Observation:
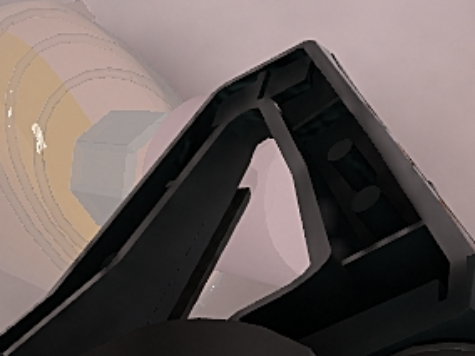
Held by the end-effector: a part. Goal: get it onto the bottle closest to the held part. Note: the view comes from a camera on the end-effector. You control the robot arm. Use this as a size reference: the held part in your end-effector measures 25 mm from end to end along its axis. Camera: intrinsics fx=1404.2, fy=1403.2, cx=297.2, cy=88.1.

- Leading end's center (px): (216, 180)
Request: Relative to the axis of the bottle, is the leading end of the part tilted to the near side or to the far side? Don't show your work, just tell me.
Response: Near side
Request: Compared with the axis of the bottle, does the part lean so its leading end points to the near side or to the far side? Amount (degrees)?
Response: Near side, 10°
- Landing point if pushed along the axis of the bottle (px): (202, 178)
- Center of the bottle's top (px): (184, 177)
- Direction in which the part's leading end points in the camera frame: [-0.61, -0.02, 0.80]
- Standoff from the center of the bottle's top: 4.2 mm
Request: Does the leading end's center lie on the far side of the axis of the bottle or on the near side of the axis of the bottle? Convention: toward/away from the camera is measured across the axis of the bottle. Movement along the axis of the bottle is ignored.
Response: Far side
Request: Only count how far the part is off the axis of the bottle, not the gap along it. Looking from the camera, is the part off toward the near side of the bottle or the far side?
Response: Far side
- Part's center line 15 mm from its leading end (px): (291, 189)
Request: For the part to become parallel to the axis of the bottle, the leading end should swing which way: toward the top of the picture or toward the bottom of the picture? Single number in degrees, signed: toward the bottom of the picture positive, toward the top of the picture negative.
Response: 0
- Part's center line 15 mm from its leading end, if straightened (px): (271, 186)
